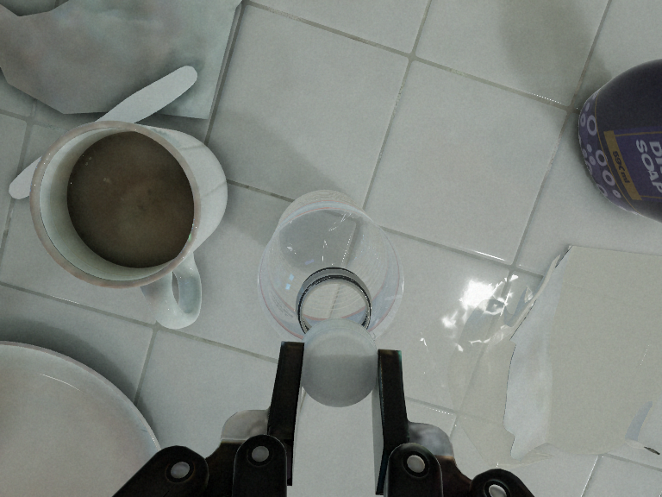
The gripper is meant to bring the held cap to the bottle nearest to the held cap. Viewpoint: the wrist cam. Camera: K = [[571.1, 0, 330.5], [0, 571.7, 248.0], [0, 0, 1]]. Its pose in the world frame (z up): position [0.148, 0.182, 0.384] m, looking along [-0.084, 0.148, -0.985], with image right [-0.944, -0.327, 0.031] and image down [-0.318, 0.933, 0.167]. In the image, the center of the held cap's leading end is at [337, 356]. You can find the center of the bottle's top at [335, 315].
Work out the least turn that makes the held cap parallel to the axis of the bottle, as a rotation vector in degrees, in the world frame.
[-3, -2, 0]
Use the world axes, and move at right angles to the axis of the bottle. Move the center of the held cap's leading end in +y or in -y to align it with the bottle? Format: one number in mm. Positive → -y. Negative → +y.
10.2
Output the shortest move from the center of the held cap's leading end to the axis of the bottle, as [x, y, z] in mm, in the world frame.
[4.1, -10.2, 0.0]
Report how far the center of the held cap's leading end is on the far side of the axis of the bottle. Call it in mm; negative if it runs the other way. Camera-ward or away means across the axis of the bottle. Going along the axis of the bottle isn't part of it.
11.0
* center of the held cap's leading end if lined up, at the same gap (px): [336, 324]
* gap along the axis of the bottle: 10.3 mm
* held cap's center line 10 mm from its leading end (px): [338, 366]
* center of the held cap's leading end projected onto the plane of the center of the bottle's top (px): [336, 345]
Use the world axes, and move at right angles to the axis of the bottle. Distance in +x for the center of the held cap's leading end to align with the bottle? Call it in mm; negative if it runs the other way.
4.1
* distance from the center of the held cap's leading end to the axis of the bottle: 11.0 mm
